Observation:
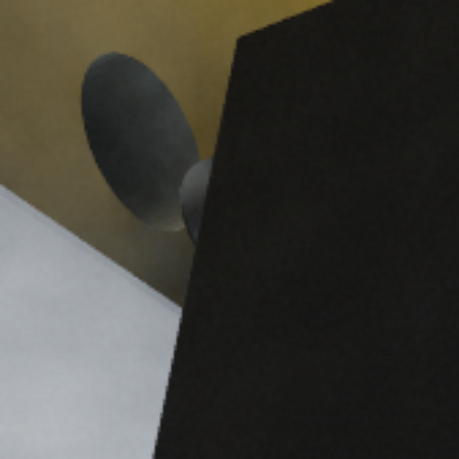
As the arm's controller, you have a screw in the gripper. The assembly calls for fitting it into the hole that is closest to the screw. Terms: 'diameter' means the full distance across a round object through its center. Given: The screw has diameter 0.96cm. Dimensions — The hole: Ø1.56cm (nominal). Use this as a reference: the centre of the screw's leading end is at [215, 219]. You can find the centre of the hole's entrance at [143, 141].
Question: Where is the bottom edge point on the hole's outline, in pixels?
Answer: [182, 228]

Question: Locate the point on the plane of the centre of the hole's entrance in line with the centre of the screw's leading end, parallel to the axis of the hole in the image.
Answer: [192, 229]

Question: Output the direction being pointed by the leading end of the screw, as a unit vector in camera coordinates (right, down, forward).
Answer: [-0.77, 0.37, 0.51]

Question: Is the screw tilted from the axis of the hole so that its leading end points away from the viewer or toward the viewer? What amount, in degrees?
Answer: away, 4 deg

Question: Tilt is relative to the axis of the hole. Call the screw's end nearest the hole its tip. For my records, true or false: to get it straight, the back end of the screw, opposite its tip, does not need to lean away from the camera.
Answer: False

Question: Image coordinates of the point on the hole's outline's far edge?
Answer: [188, 123]

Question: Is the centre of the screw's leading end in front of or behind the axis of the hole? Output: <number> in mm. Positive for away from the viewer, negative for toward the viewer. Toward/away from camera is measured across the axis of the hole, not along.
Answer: 1

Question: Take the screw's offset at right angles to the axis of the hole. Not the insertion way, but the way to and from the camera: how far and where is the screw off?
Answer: 1 mm too far from the camera

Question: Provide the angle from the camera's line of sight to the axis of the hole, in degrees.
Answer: 58 deg

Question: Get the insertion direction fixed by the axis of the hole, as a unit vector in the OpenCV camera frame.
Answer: [-0.81, 0.37, 0.45]
